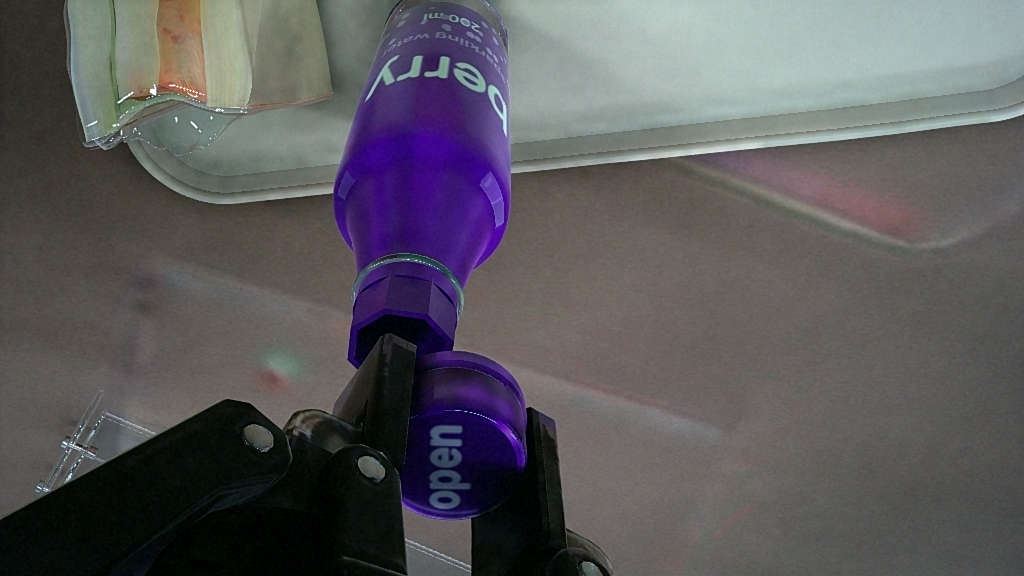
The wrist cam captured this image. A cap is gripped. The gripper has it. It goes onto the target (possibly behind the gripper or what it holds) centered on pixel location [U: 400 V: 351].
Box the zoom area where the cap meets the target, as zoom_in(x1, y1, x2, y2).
zoom_in(260, 156, 680, 576)
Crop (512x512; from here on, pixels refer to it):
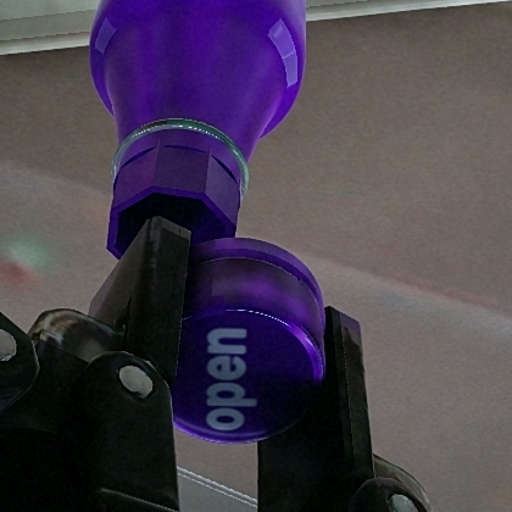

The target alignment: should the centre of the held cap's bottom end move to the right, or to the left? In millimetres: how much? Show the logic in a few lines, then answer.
Leading end at (236, 312), target at (171, 238)
Gap along the axis ≈ 17.7 mm
Pushed straight on, it lands at (241, 242)
Its miss has a component of 69.7 px to the right
Scale that way ≈ 5.58 px/mm
Offset = 69.7 / 5.58 = 12.5 mm
Answer: 12.5 mm left

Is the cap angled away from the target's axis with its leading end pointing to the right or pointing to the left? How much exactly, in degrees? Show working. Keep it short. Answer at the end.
Leading end at (236, 312)
10 mm back along its center line: (235, 349)
If it were straight, that would be at (233, 356)
The difference has a component of 0.6 px to the right
At about 6.31 px/mm, that's 0.6 / 6.31 = 0.1 mm
Its back end leans asin(0.1 / 10) = 1° that way, so its leading end points to the left
Answer: 1° left

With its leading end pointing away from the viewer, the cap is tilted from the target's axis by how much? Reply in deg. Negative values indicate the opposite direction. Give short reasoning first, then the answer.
Leading end at (236, 312)
10 mm back along its center line: (235, 349)
If it were straight, that would be at (233, 356)
The difference has a component of 6.9 px toward the viewer
At about 4.4 px/mm, that's 6.9 / 4.4 = 1.6 mm
Its back end leans asin(1.6 / 10) = 9° that way, so its leading end points away from the viewer
Answer: 9
